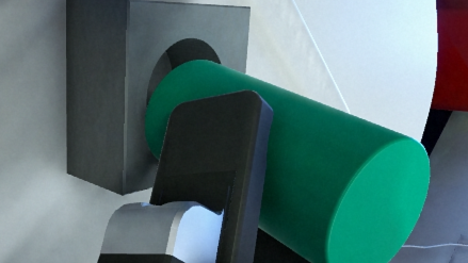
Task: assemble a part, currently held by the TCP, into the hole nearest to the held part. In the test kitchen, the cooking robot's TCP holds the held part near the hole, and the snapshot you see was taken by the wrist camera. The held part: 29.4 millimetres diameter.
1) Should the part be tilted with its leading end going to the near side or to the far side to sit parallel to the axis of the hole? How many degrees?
near side, 8°
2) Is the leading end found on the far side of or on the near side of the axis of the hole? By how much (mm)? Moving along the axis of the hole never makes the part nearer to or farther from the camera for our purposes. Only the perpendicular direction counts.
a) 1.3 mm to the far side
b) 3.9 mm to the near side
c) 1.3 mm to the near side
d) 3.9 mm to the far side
b
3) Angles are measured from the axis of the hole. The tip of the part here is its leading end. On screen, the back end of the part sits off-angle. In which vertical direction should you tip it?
Up
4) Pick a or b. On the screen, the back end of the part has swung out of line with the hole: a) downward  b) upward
a
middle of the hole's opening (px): (188, 95)
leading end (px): (191, 114)
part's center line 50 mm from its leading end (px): (343, 193)
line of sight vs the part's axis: 42°
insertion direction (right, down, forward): [-0.72, -0.20, 0.66]
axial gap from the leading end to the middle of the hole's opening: 6.0 mm
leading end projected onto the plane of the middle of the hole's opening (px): (175, 110)
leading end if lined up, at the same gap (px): (204, 98)
